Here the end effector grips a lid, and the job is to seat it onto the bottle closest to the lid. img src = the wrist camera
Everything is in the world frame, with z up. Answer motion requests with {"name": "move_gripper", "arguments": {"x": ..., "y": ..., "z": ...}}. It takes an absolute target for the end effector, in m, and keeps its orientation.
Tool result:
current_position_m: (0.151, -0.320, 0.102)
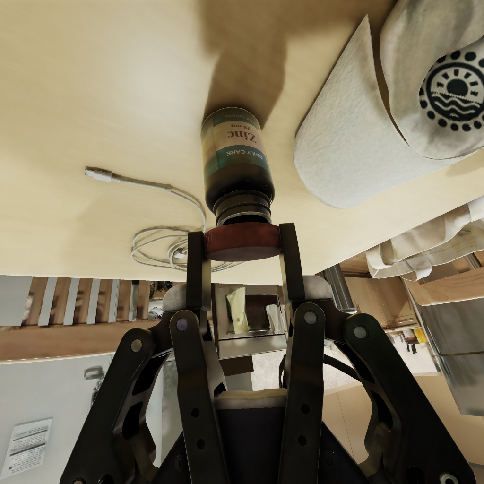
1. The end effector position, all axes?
(0.151, -0.320, 0.102)
